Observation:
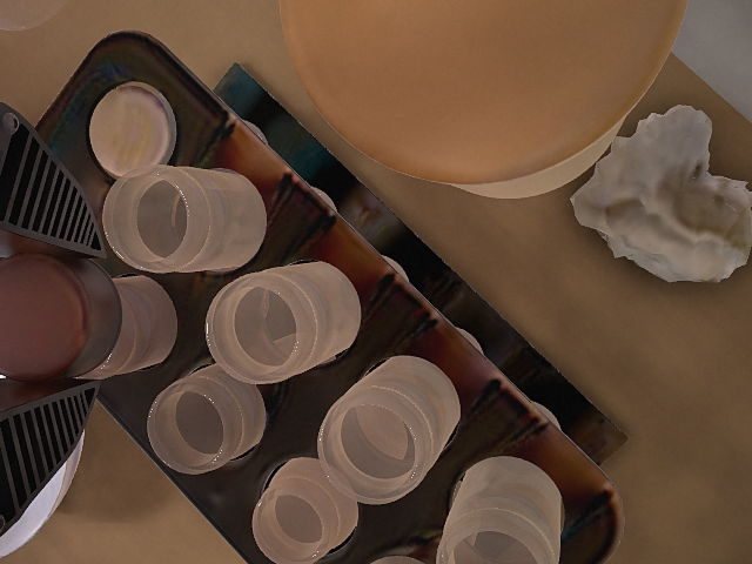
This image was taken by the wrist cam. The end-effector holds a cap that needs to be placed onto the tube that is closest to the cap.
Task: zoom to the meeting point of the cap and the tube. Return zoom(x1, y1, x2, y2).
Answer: zoom(0, 110, 330, 440)
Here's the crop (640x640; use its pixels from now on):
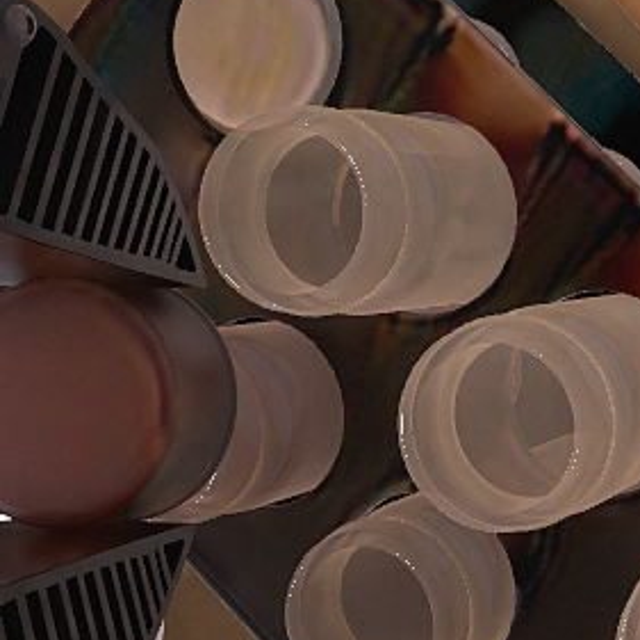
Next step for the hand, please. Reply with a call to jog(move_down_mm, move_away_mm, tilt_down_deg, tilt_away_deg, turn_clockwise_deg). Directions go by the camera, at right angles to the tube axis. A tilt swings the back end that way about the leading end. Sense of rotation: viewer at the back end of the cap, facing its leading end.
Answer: jog(5.6, 13.1, 4, 8, 0)
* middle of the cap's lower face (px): (123, 399)
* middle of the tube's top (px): (148, 437)
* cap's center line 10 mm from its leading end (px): (78, 401)
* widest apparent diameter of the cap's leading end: 246 px
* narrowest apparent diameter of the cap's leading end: 229 px
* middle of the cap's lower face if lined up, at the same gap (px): (47, 459)
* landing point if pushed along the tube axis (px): (219, 382)
